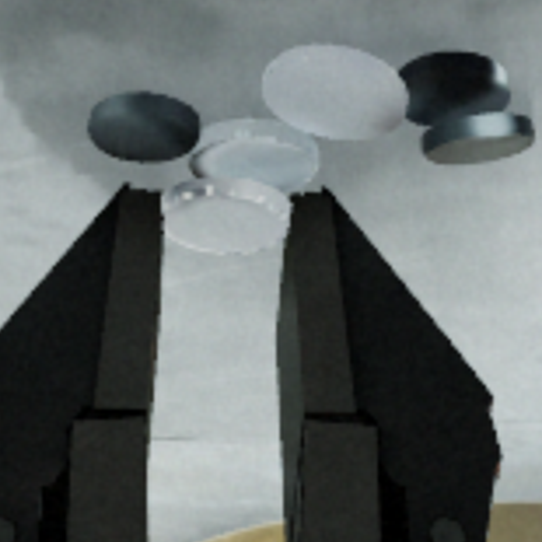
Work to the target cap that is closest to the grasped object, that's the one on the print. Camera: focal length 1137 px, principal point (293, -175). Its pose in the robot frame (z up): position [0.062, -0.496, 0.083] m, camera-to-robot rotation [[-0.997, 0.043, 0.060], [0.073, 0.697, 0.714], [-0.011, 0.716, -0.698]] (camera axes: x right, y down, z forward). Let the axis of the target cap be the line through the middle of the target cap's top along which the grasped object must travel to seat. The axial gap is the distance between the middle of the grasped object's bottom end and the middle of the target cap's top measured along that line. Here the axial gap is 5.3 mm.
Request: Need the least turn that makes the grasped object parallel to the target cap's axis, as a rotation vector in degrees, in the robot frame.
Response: [0, -1, 0]
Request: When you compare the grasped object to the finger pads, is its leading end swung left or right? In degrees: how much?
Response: Unclear from this view: somewhere between 20° left and 22° right. A closer look or another angle would help.
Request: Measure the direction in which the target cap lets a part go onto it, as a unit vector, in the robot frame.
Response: [0.00, 0.00, -1.00]
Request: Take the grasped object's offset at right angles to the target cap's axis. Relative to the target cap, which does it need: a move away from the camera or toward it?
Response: toward
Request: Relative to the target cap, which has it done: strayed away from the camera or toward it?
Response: away
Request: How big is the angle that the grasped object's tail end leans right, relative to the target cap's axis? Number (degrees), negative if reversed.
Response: -1
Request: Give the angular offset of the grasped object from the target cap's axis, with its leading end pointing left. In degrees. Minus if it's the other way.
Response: -1
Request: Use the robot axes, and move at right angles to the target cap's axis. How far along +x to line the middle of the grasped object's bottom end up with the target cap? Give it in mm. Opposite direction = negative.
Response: -3.8
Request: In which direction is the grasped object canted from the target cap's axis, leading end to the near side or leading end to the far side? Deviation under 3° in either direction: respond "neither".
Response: neither
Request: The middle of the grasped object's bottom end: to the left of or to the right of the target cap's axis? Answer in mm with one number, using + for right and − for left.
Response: -3.6
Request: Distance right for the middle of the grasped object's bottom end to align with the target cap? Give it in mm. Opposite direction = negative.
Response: 3.6
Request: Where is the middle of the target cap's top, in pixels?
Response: (253, 169)
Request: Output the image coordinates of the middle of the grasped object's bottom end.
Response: (226, 208)
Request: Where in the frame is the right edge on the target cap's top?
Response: (319, 171)
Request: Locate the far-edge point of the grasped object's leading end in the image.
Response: (225, 238)
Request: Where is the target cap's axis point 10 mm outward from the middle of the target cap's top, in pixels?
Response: (250, 235)
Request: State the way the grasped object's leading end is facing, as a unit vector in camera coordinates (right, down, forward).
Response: [0.03, -0.71, 0.70]
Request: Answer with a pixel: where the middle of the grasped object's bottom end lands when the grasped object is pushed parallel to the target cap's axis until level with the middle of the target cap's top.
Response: (227, 174)
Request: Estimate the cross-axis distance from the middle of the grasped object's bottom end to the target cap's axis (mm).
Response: 4.1
